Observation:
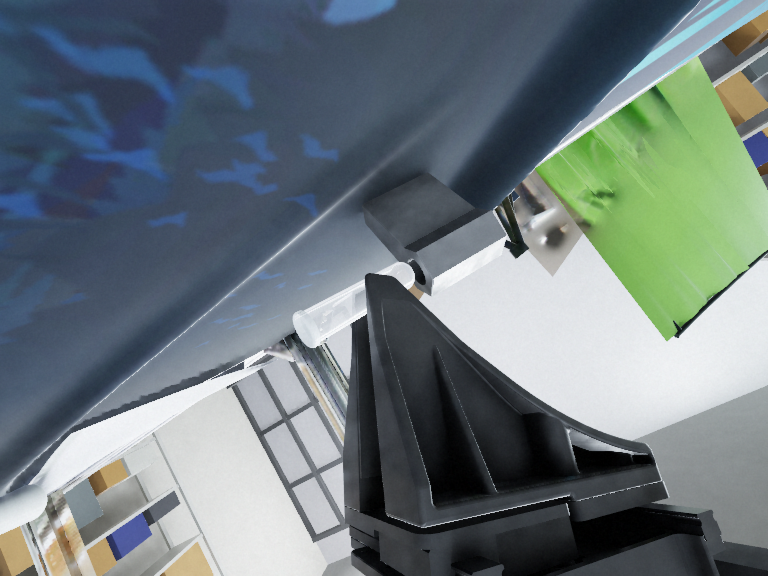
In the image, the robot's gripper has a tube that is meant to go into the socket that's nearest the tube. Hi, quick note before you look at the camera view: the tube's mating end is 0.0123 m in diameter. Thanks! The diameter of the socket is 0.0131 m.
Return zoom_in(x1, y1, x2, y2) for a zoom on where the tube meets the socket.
zoom_in(290, 190, 450, 350)
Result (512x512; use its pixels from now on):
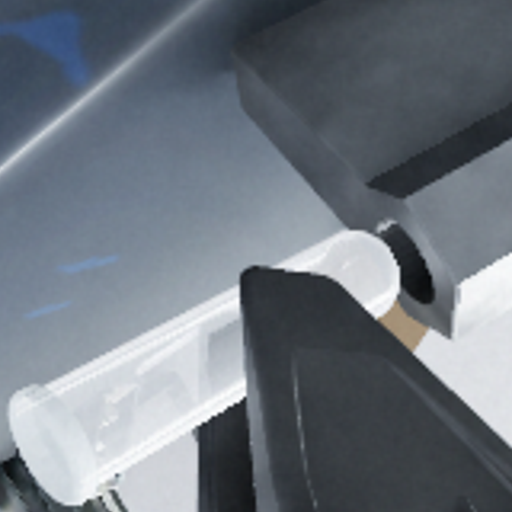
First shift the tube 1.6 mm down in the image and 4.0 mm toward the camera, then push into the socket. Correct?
No. Tilt the tube's tail end 19.2 degrees away from the camera, pivoting on its leading end. Then make that move, and push it straight in.
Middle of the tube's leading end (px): [382, 261]
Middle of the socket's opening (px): [404, 261]
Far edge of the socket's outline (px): [390, 269]
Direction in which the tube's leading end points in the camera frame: [0.72, -0.41, 0.56]
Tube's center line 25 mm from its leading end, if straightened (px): [224, 351]
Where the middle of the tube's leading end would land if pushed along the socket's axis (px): [390, 256]
